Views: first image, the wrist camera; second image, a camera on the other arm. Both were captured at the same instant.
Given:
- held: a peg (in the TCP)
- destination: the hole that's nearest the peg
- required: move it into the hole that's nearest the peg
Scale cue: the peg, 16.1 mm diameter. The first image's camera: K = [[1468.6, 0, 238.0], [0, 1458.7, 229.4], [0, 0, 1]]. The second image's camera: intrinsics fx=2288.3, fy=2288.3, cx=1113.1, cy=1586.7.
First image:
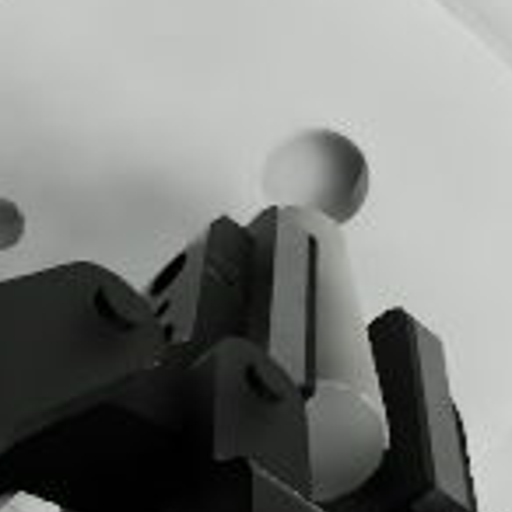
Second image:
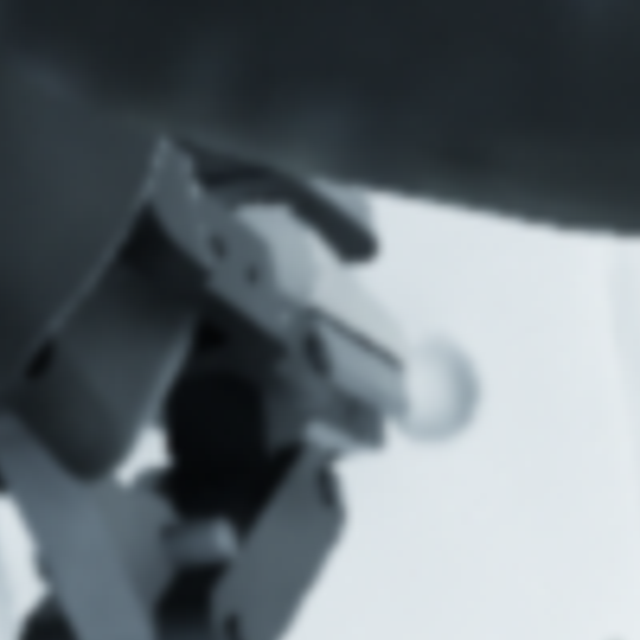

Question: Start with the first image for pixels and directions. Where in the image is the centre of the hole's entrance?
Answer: (312, 181)
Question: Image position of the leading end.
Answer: (292, 255)
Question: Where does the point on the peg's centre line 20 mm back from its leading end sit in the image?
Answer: (301, 321)
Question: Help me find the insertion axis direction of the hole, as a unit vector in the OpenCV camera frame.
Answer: [-0.04, -0.41, 0.91]
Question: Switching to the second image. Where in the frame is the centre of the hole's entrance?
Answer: (426, 385)
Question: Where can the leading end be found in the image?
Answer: (362, 357)
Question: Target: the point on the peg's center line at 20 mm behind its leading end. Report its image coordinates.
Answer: (325, 322)
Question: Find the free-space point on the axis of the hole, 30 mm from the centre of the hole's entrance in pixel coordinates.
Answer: (380, 339)
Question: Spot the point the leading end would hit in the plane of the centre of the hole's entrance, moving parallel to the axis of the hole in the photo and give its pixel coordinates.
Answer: (390, 385)
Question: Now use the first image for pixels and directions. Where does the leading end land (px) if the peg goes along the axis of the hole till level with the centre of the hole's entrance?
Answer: (283, 204)
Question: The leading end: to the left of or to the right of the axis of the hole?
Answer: left
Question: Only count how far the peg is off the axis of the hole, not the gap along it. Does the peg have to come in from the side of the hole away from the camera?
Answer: Yes
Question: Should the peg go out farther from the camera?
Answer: No
